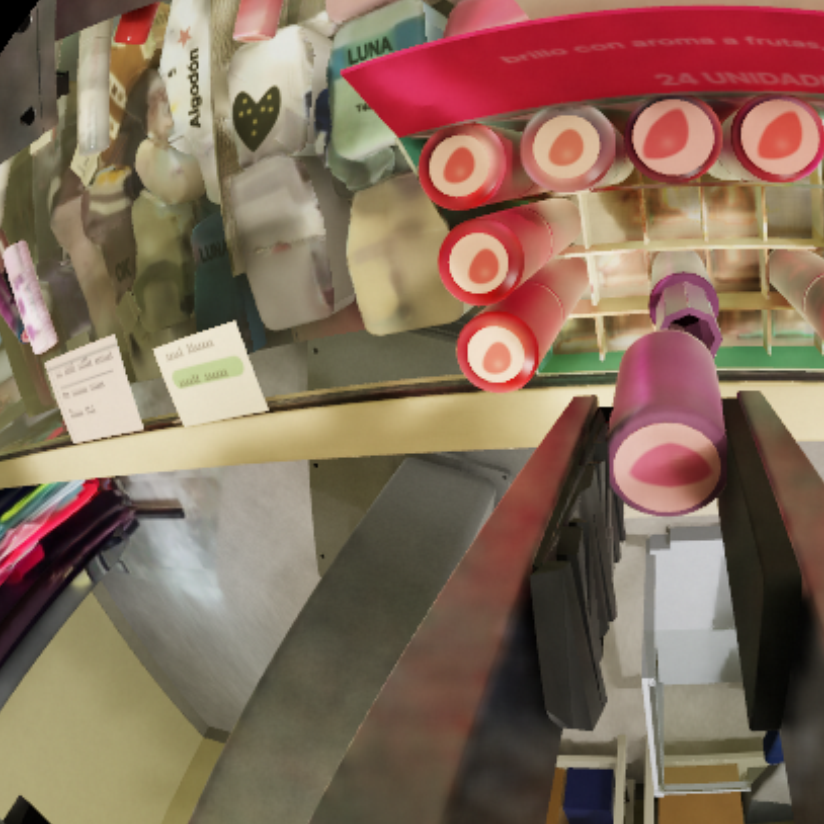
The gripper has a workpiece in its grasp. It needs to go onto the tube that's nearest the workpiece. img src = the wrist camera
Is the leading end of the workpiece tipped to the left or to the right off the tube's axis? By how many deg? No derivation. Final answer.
1° right
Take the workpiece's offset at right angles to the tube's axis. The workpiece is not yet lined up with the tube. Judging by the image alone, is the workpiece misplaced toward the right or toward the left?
Toward the left
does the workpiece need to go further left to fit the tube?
no
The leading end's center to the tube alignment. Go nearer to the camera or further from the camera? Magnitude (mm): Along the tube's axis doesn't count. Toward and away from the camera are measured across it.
2.4 mm nearer
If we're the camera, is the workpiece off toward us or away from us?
away from us
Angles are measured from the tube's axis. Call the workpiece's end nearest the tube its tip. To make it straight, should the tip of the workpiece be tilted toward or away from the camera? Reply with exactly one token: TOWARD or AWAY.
AWAY
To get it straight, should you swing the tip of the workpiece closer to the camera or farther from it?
farther
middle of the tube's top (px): [689, 339]
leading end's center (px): [667, 373]
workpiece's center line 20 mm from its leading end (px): [667, 430]
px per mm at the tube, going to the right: 5.2
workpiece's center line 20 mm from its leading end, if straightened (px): [668, 422]
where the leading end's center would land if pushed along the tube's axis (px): [666, 352]
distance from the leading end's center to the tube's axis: 5.2 mm
